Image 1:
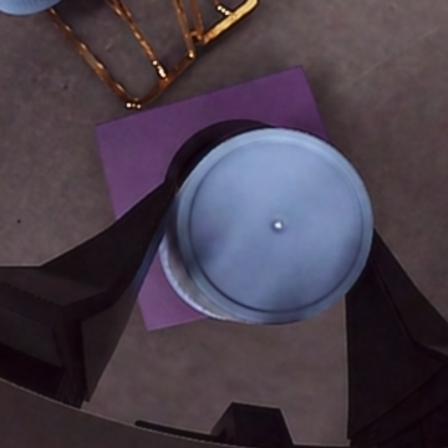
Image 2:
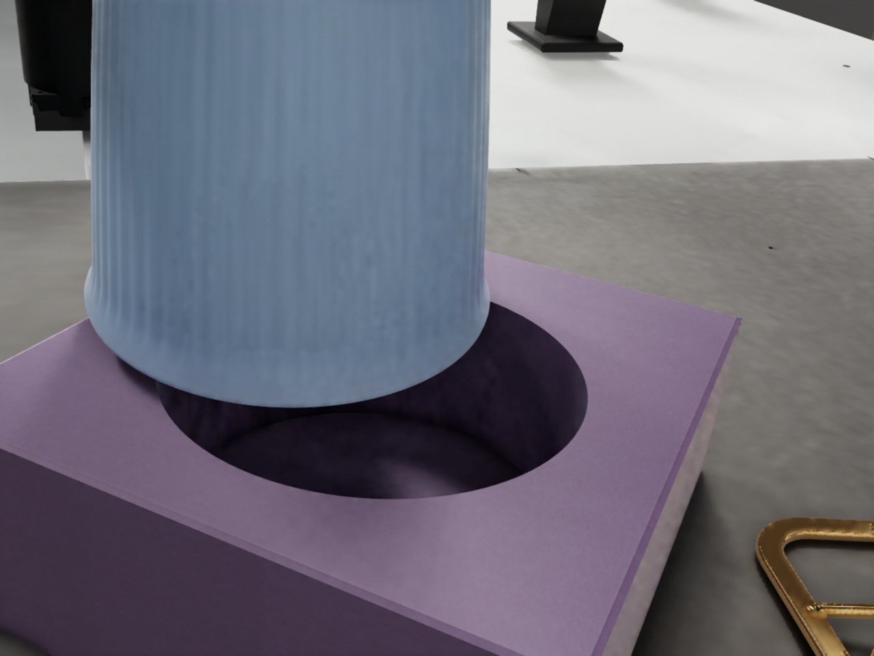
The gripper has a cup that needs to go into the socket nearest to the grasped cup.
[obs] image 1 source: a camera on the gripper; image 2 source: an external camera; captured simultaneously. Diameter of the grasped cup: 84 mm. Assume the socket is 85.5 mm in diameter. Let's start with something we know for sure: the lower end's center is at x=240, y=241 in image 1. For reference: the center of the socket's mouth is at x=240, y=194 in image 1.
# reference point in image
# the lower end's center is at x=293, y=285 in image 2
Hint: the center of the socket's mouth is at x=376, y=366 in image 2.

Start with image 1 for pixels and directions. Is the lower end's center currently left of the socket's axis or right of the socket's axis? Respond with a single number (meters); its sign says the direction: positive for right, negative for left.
-0.0005
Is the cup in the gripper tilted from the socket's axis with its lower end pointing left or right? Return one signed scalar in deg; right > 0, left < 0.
-5
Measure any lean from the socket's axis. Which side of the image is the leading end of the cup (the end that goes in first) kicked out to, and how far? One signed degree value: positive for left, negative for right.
5°
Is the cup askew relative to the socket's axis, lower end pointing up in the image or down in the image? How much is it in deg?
Down, 5 degrees
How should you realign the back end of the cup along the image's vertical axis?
Tilt it down
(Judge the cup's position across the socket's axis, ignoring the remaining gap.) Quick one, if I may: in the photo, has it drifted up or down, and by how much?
Down, 26.0 mm
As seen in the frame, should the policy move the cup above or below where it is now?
Above
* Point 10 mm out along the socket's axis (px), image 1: x=240, y=192
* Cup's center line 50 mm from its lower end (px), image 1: x=252, y=236
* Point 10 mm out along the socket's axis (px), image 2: x=379, y=322
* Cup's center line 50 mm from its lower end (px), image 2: x=297, y=54
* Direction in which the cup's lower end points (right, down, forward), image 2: [-0.10, 0.83, 0.56]
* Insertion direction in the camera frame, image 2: [-0.09, 0.88, 0.46]
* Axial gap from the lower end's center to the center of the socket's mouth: 0.0081 m
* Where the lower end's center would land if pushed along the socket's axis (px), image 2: x=292, y=319
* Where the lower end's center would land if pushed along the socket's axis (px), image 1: x=239, y=241
